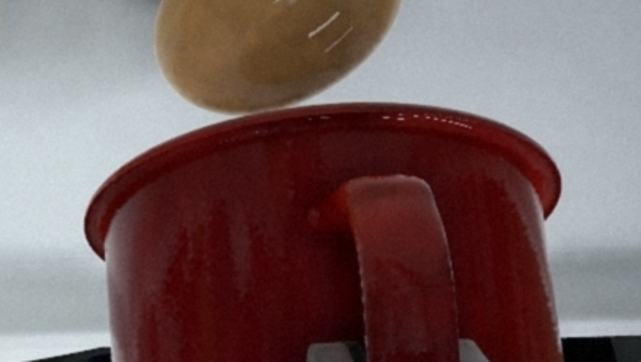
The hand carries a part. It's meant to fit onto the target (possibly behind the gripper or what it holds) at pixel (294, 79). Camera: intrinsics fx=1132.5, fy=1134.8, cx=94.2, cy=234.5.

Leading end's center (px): [311, 207]
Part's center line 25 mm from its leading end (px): [324, 326]
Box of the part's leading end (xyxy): [86, 96, 552, 283]
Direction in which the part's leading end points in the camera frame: [-0.02, -0.92, 0.38]

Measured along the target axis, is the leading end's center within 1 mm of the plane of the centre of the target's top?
No
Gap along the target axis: 34.9 mm
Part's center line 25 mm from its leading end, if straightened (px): [328, 320]
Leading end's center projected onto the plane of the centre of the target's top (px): [291, 68]
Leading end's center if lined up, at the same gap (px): [315, 216]

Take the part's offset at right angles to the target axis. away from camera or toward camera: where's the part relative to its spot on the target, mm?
toward camera, 4.1 mm

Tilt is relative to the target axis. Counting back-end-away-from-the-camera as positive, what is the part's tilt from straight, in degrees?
7.1 degrees

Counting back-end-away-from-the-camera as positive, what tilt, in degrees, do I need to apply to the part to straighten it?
-7.1 degrees

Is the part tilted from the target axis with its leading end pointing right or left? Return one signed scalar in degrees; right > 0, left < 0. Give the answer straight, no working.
2.3

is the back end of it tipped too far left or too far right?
left
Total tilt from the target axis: 7.4°
